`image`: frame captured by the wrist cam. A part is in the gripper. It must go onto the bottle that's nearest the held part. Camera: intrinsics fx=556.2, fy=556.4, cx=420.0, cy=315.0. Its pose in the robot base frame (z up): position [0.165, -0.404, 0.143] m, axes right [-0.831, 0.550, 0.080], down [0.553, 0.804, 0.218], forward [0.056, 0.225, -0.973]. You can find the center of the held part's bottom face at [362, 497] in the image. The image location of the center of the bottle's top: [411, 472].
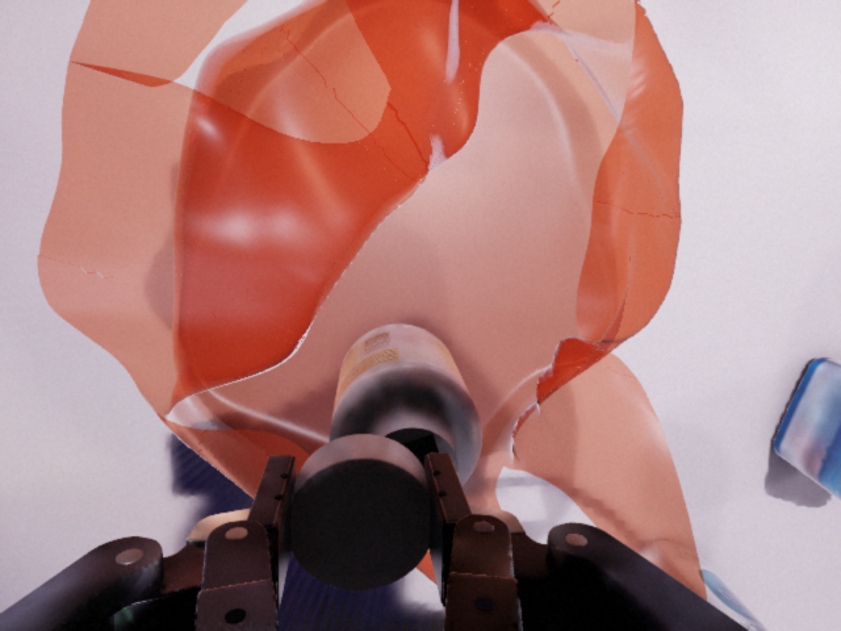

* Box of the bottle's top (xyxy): [362, 427, 458, 515]
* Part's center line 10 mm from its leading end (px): [361, 517]
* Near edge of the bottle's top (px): [409, 427]
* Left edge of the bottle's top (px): [362, 475]
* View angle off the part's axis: 30.9°
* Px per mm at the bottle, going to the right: 3.1
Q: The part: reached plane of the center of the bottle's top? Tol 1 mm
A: No
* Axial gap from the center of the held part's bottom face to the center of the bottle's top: 18.0 mm
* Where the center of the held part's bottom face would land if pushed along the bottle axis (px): [363, 466]
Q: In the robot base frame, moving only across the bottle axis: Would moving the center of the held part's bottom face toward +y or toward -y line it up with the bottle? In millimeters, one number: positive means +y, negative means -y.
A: +10.5
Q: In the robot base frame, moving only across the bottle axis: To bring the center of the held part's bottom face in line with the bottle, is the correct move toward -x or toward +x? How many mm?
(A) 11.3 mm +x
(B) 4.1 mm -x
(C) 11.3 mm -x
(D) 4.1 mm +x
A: C
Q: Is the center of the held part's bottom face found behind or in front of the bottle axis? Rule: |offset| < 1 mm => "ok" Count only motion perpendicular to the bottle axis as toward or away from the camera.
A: In front
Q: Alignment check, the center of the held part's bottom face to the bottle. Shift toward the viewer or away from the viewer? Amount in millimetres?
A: Away, 3.0 mm
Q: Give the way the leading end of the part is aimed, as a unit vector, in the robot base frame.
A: [0.01, -0.01, -1.00]
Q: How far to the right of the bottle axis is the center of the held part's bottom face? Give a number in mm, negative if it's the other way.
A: -15.1
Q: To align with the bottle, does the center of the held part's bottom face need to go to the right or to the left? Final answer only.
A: Right
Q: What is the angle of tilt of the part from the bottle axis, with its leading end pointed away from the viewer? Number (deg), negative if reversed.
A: -0.4
